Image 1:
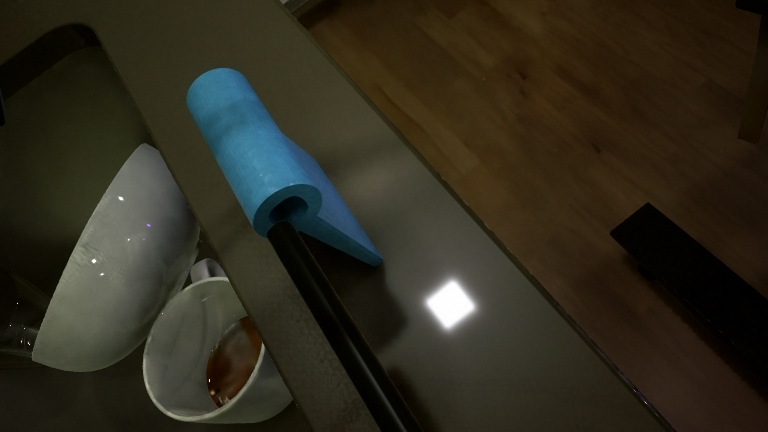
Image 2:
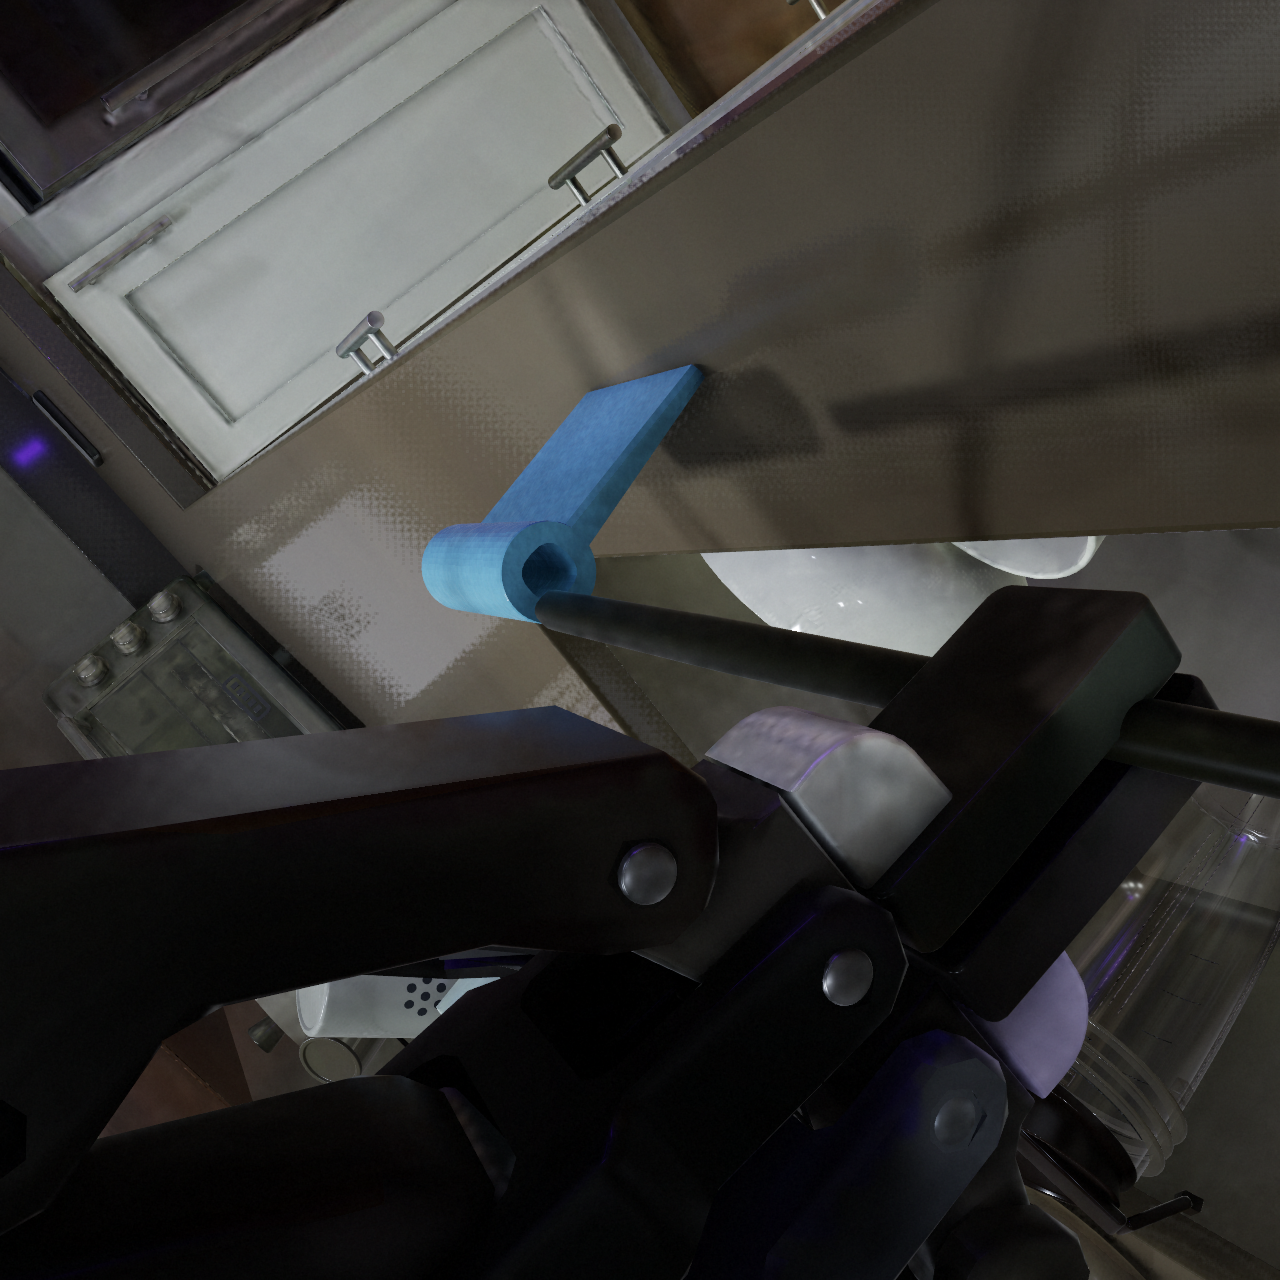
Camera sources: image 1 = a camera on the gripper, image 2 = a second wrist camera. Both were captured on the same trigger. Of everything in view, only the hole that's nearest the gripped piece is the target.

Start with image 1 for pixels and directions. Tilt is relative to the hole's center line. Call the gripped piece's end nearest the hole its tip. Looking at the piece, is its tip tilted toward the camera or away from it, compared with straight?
away
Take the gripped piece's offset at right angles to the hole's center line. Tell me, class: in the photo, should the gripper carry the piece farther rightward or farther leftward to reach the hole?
It should carry it farther rightward.
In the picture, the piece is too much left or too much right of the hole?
Too much left
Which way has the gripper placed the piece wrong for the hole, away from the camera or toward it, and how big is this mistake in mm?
Toward the camera, 6.6 mm.
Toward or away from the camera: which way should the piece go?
Away from the camera
